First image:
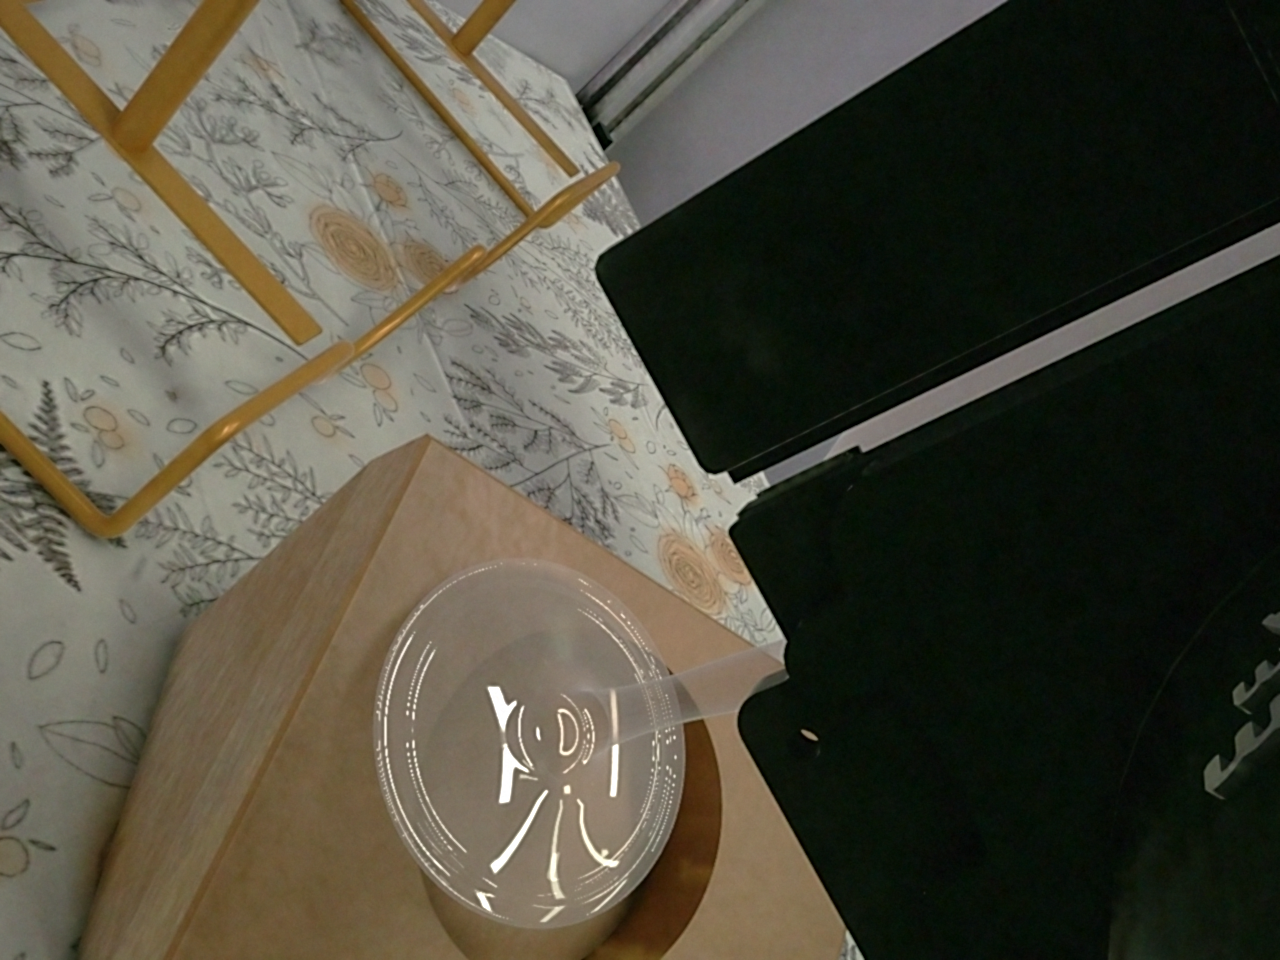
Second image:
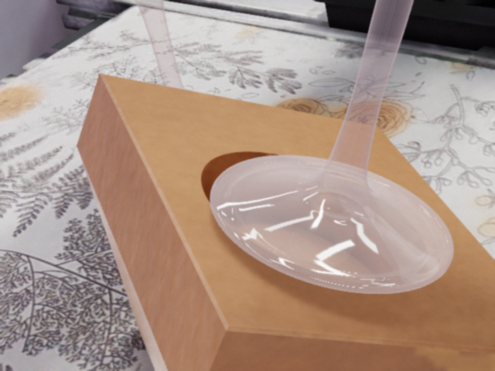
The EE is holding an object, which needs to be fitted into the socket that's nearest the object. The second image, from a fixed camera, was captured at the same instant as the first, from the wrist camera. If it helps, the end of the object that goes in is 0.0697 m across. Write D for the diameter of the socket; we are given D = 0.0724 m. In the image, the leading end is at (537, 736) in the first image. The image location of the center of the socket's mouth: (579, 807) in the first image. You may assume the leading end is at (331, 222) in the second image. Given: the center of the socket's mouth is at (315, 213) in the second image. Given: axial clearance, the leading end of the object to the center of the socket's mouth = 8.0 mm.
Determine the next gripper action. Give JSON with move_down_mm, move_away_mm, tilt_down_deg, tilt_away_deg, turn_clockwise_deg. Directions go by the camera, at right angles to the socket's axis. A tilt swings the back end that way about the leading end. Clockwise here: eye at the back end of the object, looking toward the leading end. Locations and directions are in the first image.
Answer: {"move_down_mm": 13.5, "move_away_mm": 14.8, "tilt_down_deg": 7, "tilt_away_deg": -3, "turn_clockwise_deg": 0}
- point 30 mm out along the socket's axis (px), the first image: (666, 812)
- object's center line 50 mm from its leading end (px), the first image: (704, 691)
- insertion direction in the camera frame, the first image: [-0.56, 0.18, 0.81]
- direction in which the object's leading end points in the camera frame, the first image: [-0.60, 0.29, 0.74]
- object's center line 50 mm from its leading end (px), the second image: (378, 60)
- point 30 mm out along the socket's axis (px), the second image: (353, 126)
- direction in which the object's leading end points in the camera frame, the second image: [-0.21, 0.86, 0.47]
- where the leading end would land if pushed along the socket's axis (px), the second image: (320, 246)
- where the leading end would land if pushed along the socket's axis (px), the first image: (517, 737)
